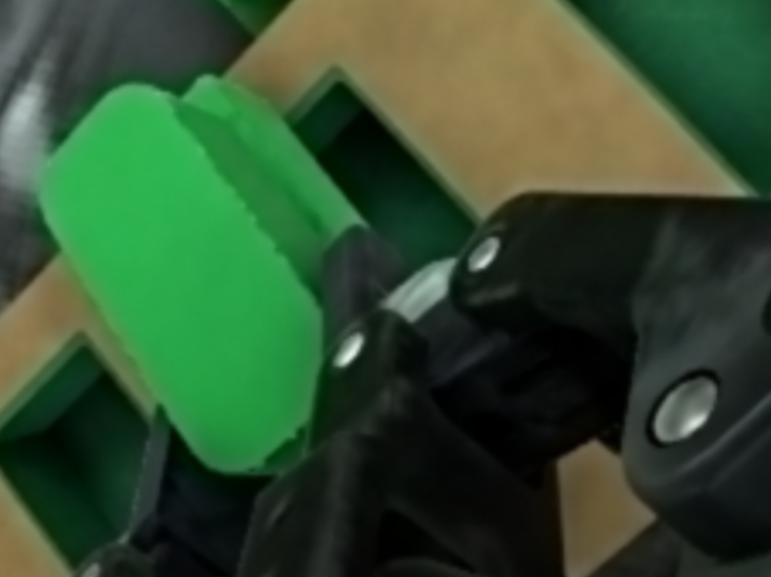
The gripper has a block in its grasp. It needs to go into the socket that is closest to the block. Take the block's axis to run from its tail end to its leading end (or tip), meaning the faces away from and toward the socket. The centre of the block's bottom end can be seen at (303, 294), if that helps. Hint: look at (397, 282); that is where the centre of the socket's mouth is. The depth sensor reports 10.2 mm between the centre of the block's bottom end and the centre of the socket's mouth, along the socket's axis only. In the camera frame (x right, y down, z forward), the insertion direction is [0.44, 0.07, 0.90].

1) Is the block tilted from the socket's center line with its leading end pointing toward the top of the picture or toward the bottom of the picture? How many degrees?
8.7 degrees down

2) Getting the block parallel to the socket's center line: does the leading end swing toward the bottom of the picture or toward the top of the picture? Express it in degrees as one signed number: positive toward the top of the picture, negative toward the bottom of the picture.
8.7

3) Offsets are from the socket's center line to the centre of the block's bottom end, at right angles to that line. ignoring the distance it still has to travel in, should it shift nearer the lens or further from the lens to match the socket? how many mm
nearer the lens, 13 mm

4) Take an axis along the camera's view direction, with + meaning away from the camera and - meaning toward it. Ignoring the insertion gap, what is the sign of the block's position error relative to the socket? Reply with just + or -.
+

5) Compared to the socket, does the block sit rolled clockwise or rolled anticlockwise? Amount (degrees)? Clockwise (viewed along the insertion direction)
0.0 degrees

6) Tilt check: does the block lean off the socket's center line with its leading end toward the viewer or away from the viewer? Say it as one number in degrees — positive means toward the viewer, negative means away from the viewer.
6.9

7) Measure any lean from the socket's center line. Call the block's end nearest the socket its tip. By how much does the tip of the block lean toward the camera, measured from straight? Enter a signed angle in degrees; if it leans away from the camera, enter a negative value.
6.9°

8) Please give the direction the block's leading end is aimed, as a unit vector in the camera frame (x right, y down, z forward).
[0.55, 0.19, 0.81]

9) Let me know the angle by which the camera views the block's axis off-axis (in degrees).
29.6

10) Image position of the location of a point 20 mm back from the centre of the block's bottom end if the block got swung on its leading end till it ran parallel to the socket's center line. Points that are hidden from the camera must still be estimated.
(253, 300)

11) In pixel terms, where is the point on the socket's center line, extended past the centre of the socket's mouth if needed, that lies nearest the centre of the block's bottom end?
(378, 284)

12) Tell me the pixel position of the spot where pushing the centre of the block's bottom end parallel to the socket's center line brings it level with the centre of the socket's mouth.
(325, 291)
